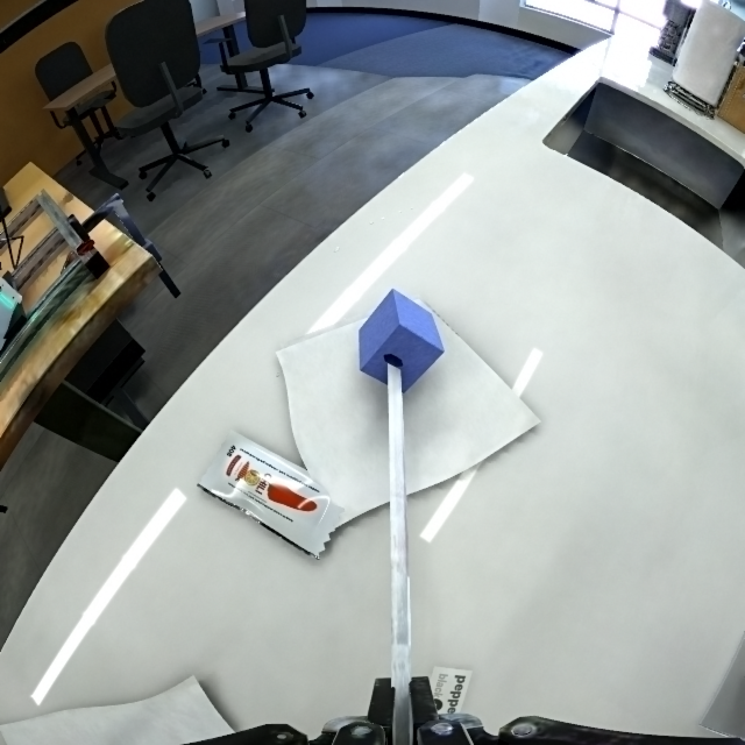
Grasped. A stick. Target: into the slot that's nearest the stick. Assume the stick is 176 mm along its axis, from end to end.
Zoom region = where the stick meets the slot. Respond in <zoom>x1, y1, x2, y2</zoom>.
<zoom>330, 310, 450, 430</zoom>
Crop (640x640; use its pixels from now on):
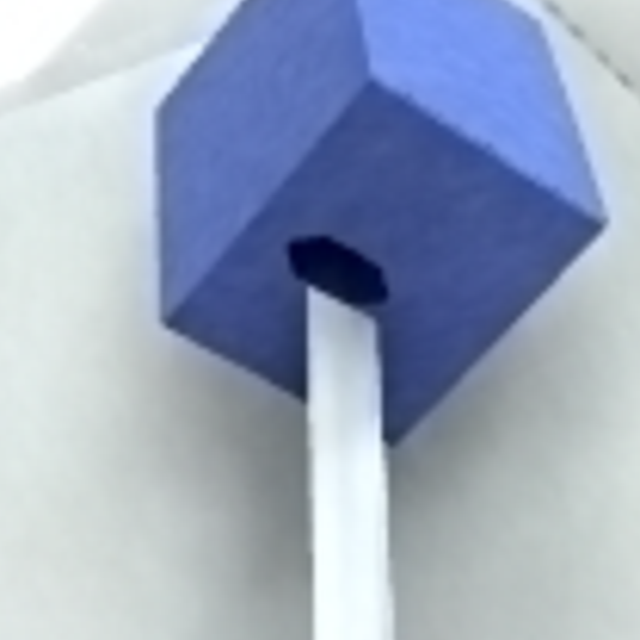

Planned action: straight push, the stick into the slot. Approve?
No. Swing the stick's rear end 4° right and 7° closer to the camera, pivoting on its leading end. Shift the stick 2.3 mm closer to the camera. Then slide it straight in.
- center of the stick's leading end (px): (341, 304)
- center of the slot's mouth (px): (338, 271)
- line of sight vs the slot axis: 37°
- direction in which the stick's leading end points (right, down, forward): [0.01, -0.72, 0.70]
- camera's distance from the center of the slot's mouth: 19.6 cm
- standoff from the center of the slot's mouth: 2.3 mm
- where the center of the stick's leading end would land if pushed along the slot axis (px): (339, 289)
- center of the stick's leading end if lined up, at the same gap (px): (340, 285)
